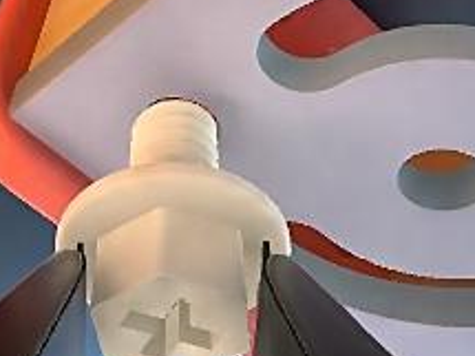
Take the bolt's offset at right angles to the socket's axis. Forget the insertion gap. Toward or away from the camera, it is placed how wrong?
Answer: Too much toward the camera

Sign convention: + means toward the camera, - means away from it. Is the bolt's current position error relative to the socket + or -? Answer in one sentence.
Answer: The error is +.

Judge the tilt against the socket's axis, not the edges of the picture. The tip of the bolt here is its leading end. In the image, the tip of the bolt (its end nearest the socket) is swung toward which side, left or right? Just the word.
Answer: left

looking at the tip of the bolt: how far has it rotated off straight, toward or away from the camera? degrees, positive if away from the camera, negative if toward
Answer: +5°
